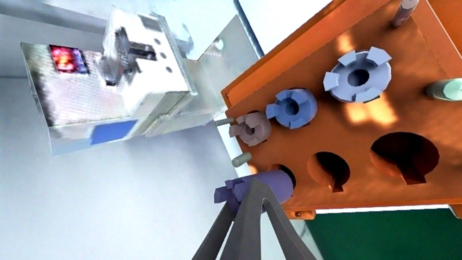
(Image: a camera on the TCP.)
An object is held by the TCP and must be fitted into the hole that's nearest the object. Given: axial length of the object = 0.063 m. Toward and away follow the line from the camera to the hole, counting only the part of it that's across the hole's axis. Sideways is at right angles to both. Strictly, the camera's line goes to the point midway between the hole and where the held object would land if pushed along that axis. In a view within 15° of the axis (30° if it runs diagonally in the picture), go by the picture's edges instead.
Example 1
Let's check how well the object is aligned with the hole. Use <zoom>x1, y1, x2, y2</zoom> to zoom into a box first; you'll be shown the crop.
<zoom>160, 110, 310, 260</zoom>
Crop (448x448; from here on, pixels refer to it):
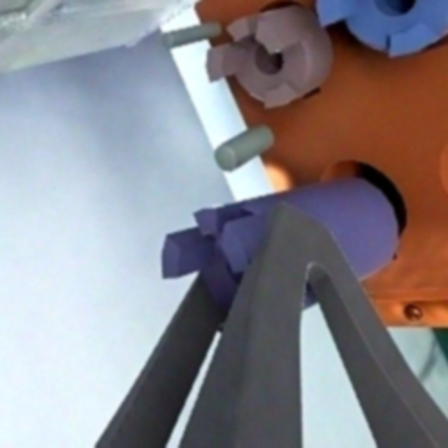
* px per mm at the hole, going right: 3.5
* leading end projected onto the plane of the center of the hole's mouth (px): (363, 212)
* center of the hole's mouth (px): (362, 210)
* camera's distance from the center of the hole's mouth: 16.7 cm
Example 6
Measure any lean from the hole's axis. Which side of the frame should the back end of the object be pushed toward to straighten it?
Right
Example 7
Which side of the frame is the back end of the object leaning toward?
Left
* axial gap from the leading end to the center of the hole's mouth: 7.0 mm
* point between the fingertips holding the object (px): (261, 241)
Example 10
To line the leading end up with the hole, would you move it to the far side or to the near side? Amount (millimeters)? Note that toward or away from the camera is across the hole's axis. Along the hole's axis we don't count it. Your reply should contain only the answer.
near side, 0.4 mm
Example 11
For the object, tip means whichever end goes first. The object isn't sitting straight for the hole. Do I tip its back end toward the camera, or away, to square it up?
Away
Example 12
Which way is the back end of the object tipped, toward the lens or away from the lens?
Toward the lens
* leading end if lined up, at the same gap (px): (353, 220)
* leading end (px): (354, 222)
